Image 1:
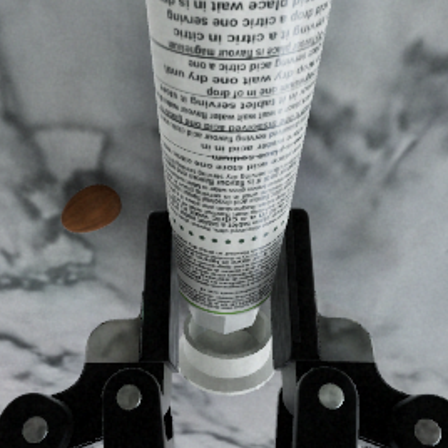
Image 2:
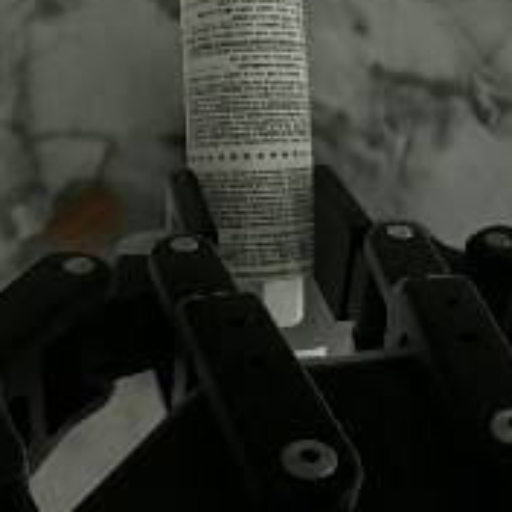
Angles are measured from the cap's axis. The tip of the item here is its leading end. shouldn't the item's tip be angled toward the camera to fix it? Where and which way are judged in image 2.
yes
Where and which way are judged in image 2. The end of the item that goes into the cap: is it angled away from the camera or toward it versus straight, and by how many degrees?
Away from the camera, 13°
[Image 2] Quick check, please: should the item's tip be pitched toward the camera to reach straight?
Yes
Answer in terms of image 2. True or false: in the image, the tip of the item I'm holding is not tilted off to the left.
False
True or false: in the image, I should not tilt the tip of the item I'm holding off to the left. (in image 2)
True
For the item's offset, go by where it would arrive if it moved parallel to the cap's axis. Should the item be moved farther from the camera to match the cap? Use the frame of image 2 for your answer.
No
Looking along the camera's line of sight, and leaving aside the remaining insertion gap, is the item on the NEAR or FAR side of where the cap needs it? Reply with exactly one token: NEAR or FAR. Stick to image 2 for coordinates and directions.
FAR
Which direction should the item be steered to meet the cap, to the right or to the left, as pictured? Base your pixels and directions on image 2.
It should be steered to the right.
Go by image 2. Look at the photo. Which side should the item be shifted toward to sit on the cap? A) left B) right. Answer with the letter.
B
